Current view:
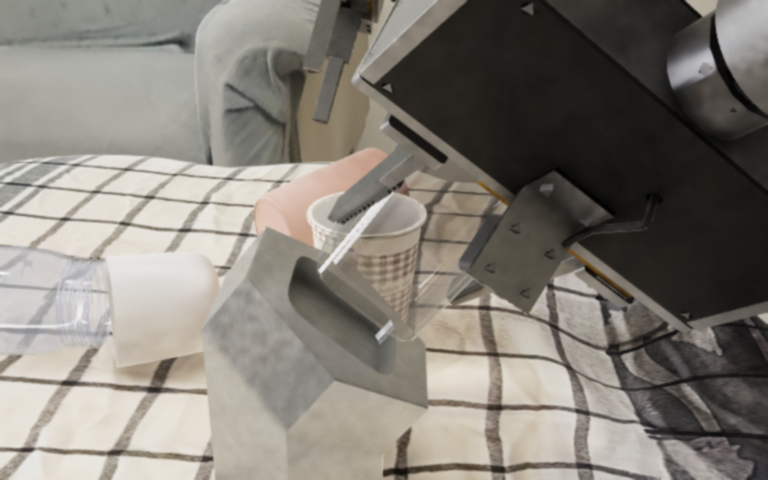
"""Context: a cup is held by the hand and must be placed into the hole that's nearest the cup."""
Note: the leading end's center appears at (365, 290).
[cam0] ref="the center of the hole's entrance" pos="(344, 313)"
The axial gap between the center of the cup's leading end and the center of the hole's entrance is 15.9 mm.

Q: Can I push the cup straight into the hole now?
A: No. Roll the cup 3° counterclockwise, as seen from its tail end. Then push it straight in.

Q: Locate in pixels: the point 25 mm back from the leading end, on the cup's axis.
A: (398, 252)

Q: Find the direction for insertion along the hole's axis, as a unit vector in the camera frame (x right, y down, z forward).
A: [-0.63, 0.71, 0.31]

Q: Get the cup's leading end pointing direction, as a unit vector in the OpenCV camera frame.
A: [-0.63, 0.72, 0.29]

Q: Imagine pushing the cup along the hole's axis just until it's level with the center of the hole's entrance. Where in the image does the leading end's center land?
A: (345, 312)

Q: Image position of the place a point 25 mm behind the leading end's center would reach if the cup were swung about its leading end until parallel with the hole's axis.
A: (399, 253)
